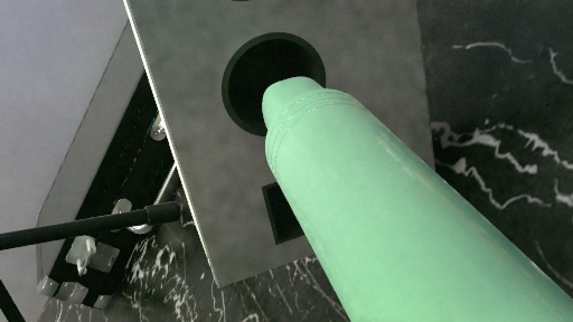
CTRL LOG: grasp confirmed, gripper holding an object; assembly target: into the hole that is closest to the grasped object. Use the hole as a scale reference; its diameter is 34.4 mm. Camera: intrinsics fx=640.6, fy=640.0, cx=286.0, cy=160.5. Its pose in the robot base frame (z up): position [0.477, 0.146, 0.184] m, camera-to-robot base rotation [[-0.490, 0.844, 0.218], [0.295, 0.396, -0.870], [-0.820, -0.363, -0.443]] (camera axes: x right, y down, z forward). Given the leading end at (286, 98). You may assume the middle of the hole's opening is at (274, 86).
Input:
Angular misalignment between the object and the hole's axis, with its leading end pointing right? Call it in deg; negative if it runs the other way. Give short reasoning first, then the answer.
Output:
Leading end at (286, 98)
50 mm back along its center line: (334, 161)
If it were straight, that would be at (341, 156)
The difference has a component of 6.3 px left
At about 3.52 px/mm, that's 6.3 / 3.52 = 1.8 mm
Its rear end leans asin(1.8 / 50) = 2° that way, so its leading end points right
Answer: +2
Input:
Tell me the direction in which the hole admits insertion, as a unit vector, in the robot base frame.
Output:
[0.00, -1.00, 0.00]
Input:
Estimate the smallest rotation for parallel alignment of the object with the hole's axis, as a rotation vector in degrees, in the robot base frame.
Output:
[-1, 0, 2]
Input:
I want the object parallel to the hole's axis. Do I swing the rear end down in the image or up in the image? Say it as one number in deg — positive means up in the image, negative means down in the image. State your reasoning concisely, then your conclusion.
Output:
Leading end at (286, 98)
50 mm back along its center line: (334, 161)
If it were straight, that would be at (341, 156)
The difference has a component of 4.3 px down in the image
At about 3.41 px/mm, that's 4.3 / 3.41 = 1.3 mm
Its rear end leans asin(1.3 / 50) = 1° that way, so its leading end points up in the image
Answer: +1
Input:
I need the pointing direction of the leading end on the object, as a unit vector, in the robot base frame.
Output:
[-0.04, -1.00, -0.02]
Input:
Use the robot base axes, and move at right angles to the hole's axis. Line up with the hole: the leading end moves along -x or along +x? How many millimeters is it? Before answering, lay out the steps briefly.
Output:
Move right ≈ 1.2 mm, along [-0.51, 0.00, -0.86]
Move down in the image ≈ 1.2 mm, along [0.86, 0.00, -0.51]
x: 1.2 × -0.51 + 1.2 × 0.86 = 0.4 mm
Answer: +x, 0.4 mm
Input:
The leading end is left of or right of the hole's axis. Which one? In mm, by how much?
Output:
Left, 1.2 mm
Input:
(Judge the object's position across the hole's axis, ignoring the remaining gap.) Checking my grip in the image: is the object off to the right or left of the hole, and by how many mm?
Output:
Left, 1.2 mm
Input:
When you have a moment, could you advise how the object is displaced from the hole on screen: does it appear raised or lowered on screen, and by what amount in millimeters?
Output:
Raised, 1.2 mm
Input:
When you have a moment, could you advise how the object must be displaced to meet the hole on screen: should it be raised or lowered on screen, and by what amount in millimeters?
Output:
Lowered, 1.2 mm
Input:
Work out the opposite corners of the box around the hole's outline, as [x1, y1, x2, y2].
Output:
[228, 39, 319, 130]
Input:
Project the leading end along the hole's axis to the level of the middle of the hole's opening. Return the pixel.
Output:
(271, 83)
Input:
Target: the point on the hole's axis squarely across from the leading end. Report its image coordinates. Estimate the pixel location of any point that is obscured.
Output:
(289, 101)
